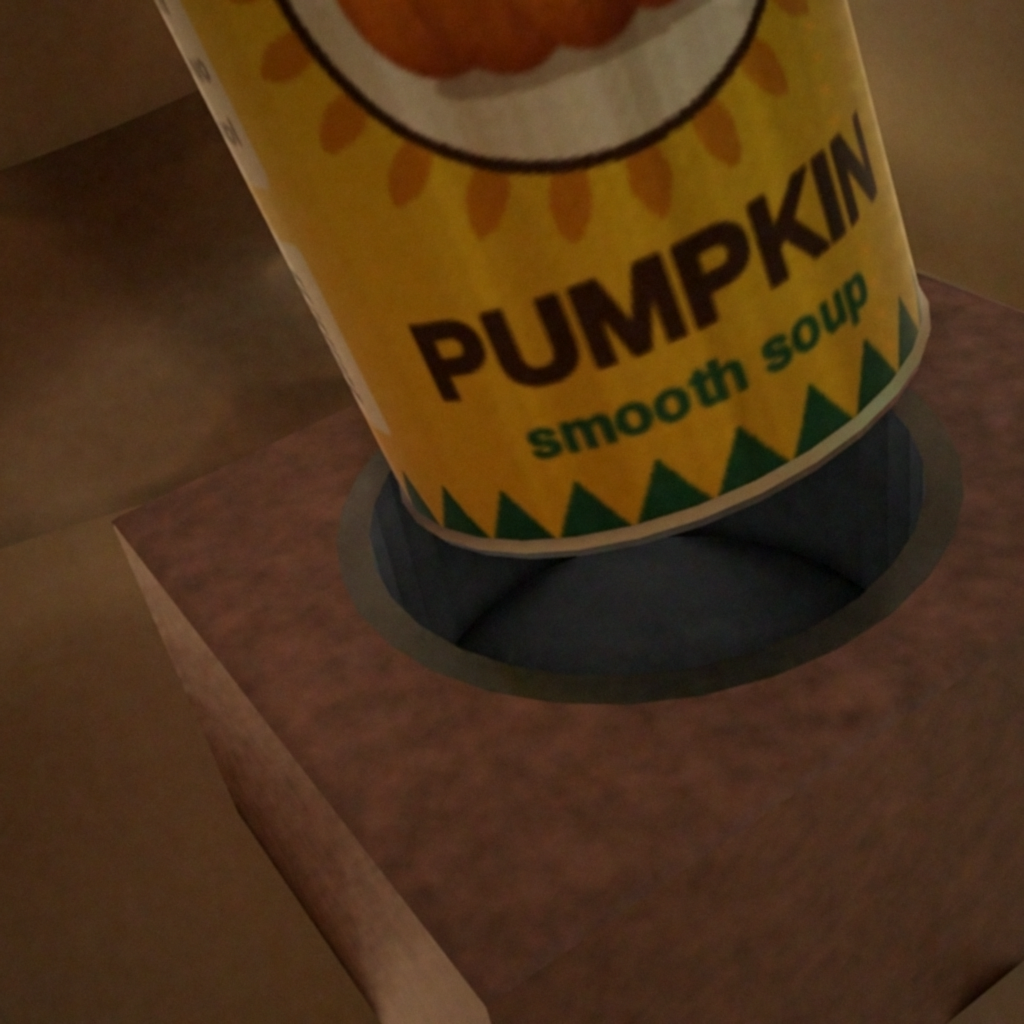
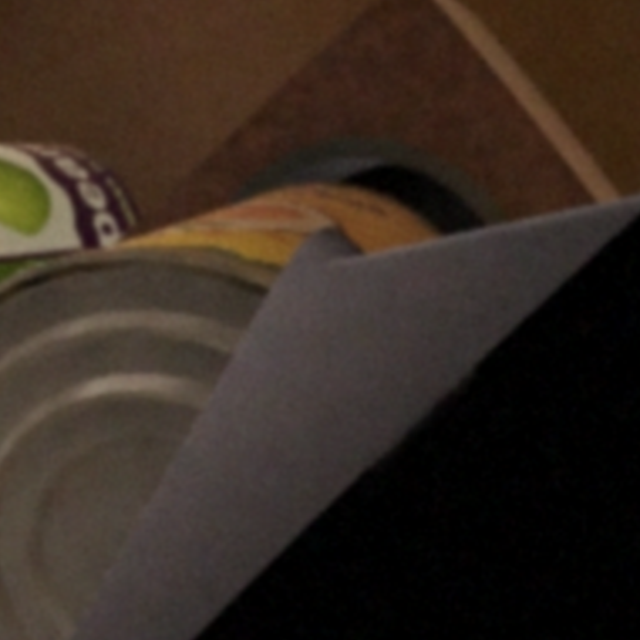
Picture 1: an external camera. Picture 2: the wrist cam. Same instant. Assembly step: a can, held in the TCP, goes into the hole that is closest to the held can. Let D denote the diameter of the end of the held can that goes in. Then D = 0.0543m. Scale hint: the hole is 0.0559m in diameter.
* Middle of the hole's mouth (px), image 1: (638, 483)
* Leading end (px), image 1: (652, 390)
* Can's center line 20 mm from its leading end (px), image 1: (584, 208)
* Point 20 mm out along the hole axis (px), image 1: (613, 310)
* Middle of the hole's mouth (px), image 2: (356, 325)
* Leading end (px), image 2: (323, 351)
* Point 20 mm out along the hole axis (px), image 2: (312, 341)
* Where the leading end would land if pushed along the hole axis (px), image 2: (342, 343)
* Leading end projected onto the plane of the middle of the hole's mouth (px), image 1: (662, 463)
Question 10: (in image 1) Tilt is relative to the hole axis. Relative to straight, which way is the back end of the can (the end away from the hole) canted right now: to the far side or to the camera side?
Far side
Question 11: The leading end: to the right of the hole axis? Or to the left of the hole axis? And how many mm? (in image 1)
2.7 mm right
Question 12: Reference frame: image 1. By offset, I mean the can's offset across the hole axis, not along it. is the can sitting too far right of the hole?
yes
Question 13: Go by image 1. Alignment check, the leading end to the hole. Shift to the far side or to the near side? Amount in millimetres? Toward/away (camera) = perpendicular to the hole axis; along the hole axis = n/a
3.0 mm to the near side
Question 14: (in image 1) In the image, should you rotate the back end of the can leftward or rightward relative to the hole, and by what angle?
Rightward, 12°
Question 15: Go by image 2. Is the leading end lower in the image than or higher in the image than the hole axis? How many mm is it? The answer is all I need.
2.0 mm lower
